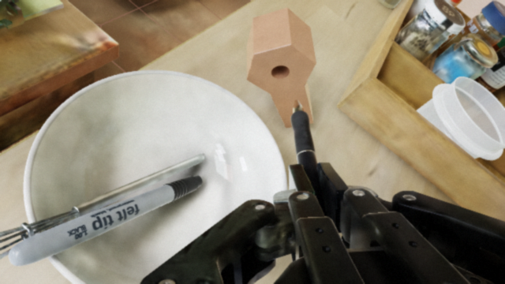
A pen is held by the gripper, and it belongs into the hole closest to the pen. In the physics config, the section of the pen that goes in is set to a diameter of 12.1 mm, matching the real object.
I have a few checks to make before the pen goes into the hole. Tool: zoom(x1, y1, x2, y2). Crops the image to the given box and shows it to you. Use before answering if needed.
zoom(230, 40, 360, 170)
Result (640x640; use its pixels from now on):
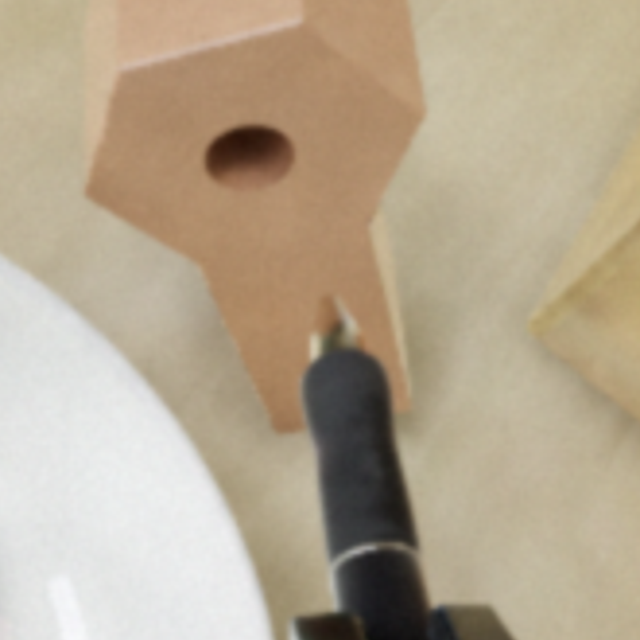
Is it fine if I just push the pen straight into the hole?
Not yet. Tilt the pen's rear end 2 degrees left and 7 degrees farther from the camera, pivoting on its leading end. Shift the pen 10 mm left and 2 mm farther from the camera. Then push it straight in.
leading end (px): (329, 300)
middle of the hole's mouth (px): (249, 158)
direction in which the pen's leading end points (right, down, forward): [-0.03, -0.79, 0.61]
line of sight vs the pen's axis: 45 degrees
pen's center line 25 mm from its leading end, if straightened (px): (345, 450)
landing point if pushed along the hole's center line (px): (312, 141)
